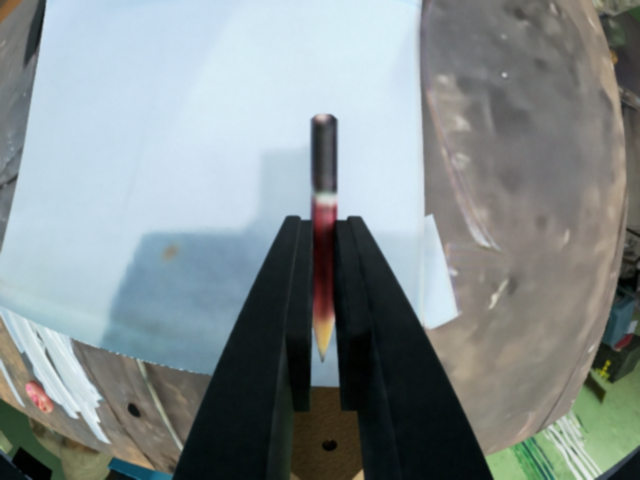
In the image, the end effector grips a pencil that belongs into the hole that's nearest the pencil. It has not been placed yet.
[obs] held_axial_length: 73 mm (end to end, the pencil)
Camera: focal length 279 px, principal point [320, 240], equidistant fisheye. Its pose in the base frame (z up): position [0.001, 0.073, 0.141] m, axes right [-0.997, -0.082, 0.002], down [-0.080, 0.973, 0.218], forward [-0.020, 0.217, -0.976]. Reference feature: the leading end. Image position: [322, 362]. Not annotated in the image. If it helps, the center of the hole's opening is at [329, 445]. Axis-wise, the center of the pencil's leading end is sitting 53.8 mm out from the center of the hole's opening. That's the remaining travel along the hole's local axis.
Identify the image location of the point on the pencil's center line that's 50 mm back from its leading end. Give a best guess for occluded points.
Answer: [324, 201]
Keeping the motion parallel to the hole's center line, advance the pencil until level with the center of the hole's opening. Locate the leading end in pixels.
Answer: [331, 454]
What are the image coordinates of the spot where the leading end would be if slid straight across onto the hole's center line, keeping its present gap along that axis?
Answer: [320, 353]
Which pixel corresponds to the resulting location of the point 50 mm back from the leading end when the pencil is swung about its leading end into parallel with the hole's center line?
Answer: [308, 202]
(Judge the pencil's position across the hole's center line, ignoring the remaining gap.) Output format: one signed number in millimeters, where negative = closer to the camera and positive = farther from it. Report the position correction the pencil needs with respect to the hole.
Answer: 5
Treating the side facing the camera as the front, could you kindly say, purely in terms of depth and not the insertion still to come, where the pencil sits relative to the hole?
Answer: In front of it
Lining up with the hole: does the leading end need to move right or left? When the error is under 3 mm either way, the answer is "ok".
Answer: ok
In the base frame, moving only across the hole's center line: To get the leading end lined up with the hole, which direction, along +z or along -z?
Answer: -z
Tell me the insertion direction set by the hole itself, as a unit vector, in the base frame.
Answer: [-0.16, 0.99, 0.00]
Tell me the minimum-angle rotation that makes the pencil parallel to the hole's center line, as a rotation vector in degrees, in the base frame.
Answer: [0, 0, 5]
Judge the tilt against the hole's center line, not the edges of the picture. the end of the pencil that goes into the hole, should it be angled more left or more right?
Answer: right
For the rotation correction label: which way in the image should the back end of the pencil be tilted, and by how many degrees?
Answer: Left, 5°
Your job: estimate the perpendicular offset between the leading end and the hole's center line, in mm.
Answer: 5 mm
